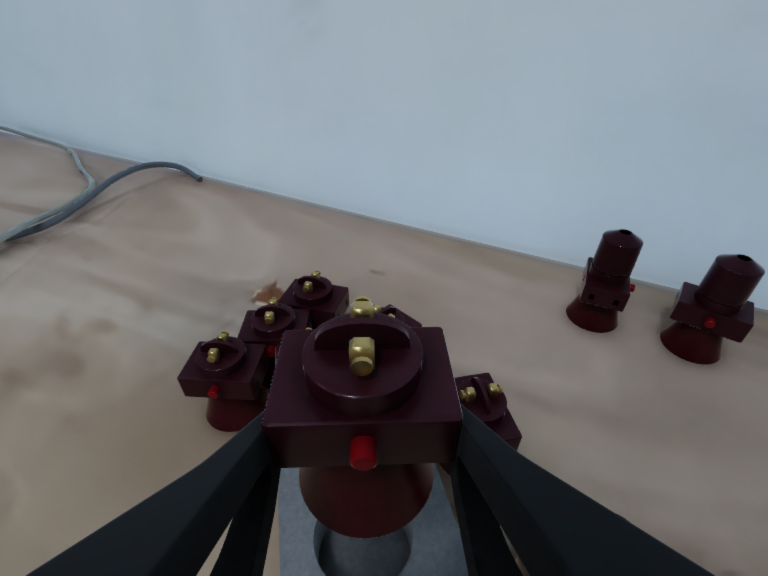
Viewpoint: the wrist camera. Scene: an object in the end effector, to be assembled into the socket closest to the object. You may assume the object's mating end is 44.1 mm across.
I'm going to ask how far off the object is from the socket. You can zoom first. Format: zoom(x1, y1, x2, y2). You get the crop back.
zoom(200, 196, 580, 576)
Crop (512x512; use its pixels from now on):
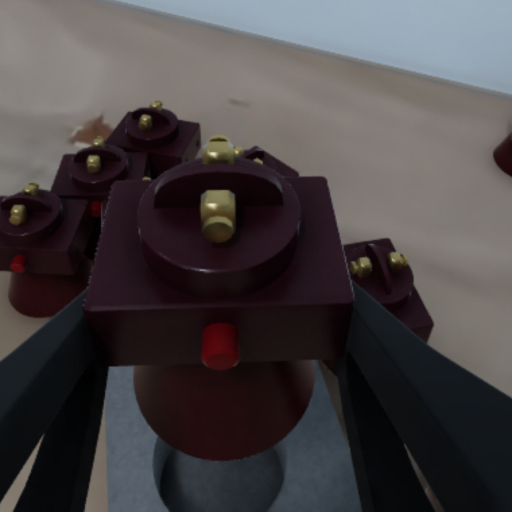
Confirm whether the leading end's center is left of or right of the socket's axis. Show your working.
Leading end at (224, 365), socket at (220, 453)
Gap along the axis ≈ 73.4 mm
Pushed straight in, it lands at (230, 485)
Its miss has a component of 8.3 px right
Scale that way ≈ 3.01 px/mm
Offset = 8.3 / 3.01 = 2.8 mm
=> right
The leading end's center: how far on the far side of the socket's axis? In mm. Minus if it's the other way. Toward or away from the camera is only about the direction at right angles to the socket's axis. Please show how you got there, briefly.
Leading end at (224, 365), socket at (220, 453)
Gap along the axis ≈ 73.4 mm
Pushed straight in, it lands at (230, 485)
Its miss has a component of 32.1 px toward the camera
Scale that way ≈ 3.3 px/mm
Offset = 32.1 / 3.3 = 9.7 mm
=> -9.7
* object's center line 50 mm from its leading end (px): (219, 222)
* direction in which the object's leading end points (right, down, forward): [-0.01, 0.81, 0.59]
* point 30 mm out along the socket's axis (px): (217, 411)
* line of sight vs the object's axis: 30 degrees
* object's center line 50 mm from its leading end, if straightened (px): (218, 225)
